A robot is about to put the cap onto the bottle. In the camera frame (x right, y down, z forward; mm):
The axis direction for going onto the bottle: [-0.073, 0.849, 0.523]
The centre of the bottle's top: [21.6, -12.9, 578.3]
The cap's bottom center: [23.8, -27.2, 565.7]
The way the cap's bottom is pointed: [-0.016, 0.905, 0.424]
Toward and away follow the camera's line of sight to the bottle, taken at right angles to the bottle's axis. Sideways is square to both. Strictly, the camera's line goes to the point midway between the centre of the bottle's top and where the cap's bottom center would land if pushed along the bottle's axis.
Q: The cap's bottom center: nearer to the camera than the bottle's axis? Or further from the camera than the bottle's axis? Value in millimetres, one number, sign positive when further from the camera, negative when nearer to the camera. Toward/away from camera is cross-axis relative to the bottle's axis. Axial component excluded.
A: -3.1
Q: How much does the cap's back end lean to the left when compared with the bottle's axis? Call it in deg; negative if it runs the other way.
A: +4
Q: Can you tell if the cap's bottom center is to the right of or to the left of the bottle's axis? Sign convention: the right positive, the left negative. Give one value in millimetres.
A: +1.1
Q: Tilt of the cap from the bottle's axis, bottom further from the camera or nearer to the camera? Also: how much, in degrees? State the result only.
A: nearer, 6°
